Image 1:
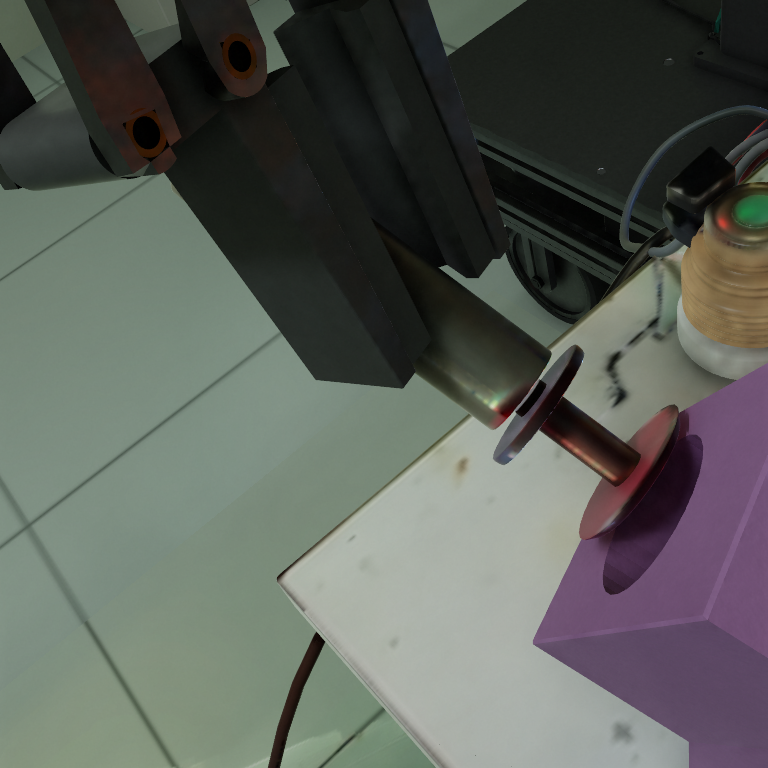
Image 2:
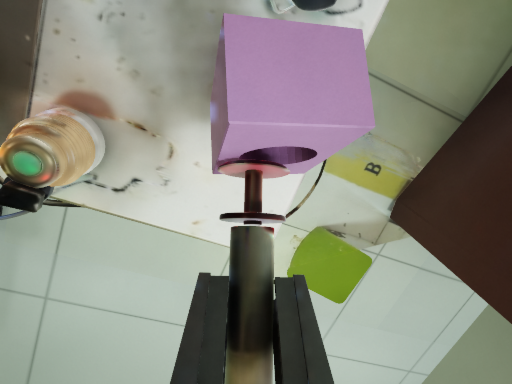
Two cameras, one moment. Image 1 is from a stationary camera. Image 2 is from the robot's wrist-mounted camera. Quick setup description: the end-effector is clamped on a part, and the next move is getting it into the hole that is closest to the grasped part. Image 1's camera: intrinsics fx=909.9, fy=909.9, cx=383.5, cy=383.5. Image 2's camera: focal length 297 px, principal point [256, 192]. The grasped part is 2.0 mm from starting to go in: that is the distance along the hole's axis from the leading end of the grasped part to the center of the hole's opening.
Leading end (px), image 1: [637, 477]
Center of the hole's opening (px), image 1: [651, 512]
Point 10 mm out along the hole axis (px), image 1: [605, 483]
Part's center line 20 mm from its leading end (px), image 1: [555, 416]
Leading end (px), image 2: [254, 166]
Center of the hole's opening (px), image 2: [278, 156]
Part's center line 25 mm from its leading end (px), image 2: [252, 220]
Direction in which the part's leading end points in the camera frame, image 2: [0.02, -0.98, 0.20]
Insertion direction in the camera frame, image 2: [-0.06, -0.98, 0.17]
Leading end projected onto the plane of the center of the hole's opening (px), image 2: [253, 162]
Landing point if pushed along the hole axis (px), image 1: [645, 482]
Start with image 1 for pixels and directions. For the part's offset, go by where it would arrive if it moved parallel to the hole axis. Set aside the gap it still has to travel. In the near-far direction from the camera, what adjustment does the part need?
Move it nearer the camera.
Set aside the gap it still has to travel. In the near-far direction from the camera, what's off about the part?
It's too far from the camera.
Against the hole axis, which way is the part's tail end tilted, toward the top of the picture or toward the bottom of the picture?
Up
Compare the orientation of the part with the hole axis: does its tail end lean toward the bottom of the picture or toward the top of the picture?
Up
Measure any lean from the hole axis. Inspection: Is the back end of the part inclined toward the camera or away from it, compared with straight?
The back end is inclined 2° away from the camera.
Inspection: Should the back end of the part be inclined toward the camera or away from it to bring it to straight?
The back end should be inclined 2° toward the camera.
